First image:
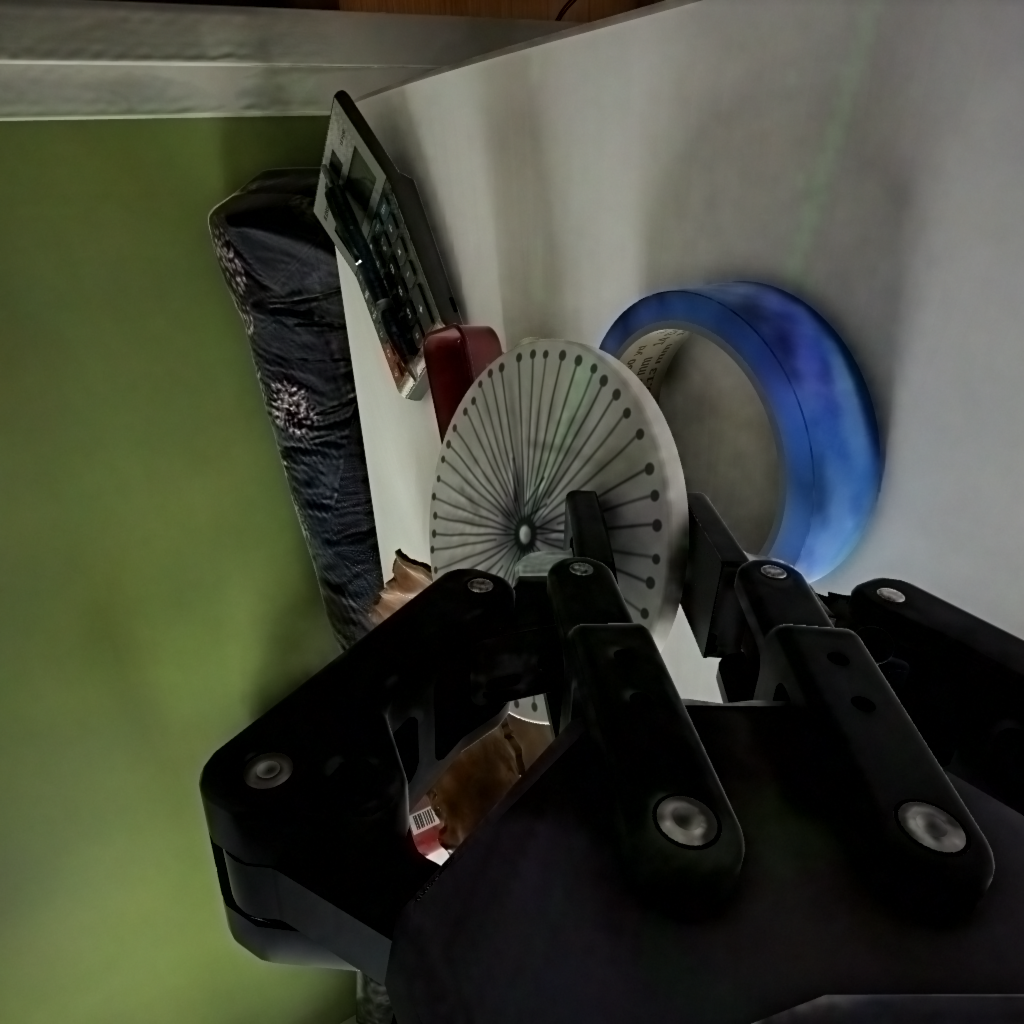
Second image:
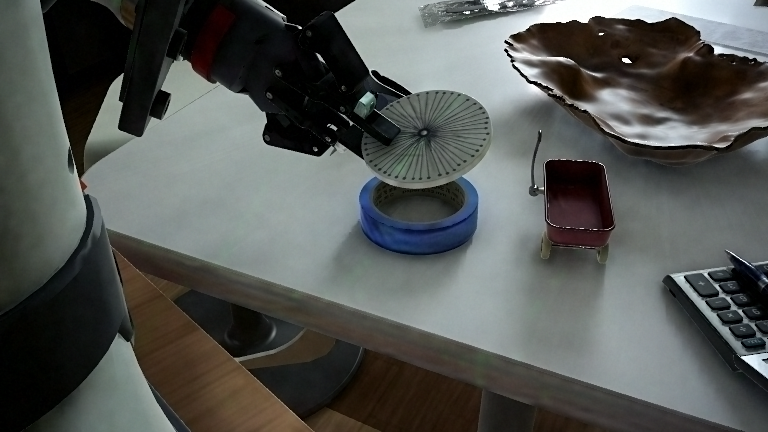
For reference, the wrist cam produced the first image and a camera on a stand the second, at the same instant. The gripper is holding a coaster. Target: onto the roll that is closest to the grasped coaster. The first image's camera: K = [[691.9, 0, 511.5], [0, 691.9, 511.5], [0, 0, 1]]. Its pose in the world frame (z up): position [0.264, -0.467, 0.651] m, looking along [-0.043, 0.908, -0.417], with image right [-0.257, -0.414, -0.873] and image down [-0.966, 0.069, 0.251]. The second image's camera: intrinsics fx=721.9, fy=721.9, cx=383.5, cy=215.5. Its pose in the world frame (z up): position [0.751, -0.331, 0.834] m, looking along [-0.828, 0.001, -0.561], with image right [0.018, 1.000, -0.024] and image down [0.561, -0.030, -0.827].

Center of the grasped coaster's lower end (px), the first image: x=544, y=530
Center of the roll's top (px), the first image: x=676, y=458
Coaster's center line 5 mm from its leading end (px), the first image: x=530, y=530
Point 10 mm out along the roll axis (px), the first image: x=650, y=465
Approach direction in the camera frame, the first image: [0.87, -0.25, 0.42]
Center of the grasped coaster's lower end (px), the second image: x=427, y=140
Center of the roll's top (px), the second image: x=418, y=195
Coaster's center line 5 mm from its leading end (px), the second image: x=426, y=136
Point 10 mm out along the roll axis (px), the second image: x=418, y=185
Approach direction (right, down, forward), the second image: [0.02, 0.83, 0.56]
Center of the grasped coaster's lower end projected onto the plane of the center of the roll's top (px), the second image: x=426, y=189
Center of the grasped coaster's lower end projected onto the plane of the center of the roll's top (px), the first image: x=670, y=491
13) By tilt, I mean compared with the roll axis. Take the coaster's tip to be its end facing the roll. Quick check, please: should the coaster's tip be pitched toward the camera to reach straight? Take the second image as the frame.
Yes
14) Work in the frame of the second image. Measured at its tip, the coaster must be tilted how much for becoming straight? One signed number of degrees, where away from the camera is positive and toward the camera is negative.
-16°
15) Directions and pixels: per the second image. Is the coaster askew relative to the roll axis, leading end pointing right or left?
Right
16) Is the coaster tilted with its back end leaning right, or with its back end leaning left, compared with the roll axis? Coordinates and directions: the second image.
Left
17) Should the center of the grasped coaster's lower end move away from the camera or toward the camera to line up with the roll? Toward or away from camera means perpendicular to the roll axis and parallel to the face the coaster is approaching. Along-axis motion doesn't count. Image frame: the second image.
Toward
